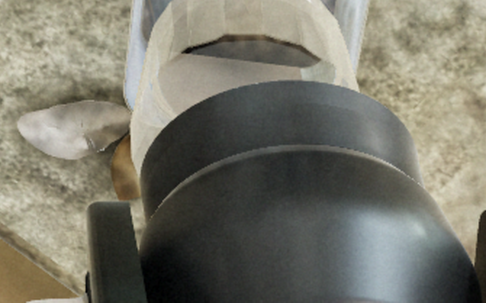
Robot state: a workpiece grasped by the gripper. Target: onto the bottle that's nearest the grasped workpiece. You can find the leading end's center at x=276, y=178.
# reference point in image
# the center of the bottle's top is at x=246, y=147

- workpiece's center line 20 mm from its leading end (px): x=293, y=273
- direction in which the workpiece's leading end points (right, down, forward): [0.05, -0.63, 0.77]
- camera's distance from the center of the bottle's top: 19.7 cm
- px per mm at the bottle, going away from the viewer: 4.8
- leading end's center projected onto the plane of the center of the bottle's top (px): x=273, y=148
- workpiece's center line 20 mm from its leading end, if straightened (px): x=281, y=239

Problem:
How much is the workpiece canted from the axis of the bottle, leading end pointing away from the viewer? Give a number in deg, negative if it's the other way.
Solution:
-20.5

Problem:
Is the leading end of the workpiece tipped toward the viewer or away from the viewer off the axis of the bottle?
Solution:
toward

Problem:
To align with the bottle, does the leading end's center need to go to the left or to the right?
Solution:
left

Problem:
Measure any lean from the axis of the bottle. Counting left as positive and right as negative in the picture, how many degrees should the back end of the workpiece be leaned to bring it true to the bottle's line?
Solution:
4.9°

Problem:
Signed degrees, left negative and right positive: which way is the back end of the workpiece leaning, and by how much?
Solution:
+4.9°
